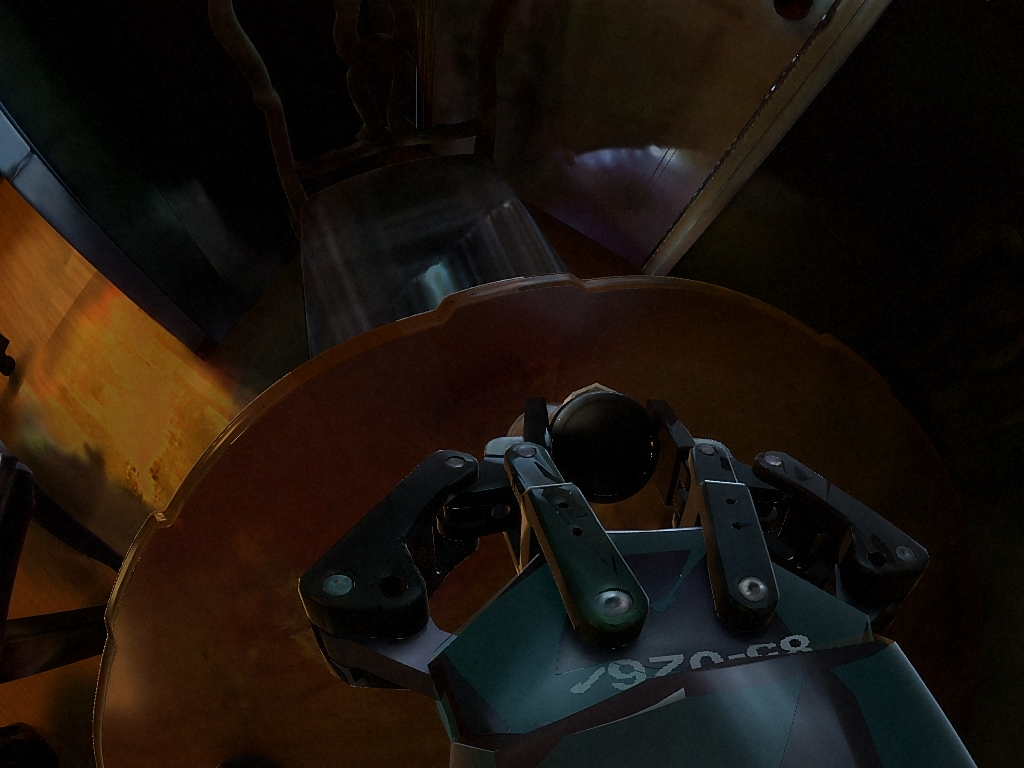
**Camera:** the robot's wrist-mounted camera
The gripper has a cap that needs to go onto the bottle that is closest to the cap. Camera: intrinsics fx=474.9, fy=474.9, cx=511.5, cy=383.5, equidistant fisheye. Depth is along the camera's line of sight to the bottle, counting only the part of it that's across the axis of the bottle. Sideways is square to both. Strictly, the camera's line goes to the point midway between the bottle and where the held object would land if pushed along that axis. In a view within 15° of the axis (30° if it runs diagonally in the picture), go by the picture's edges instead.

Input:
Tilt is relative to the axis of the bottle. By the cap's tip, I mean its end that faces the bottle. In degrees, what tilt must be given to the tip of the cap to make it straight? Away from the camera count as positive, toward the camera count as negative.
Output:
-14°

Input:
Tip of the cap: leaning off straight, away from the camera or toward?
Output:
Away

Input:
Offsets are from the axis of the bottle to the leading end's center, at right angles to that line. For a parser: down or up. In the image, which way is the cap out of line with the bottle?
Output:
down

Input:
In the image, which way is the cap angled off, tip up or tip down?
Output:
Tip up

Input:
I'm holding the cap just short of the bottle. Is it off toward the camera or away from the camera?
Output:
It's off toward the camera.
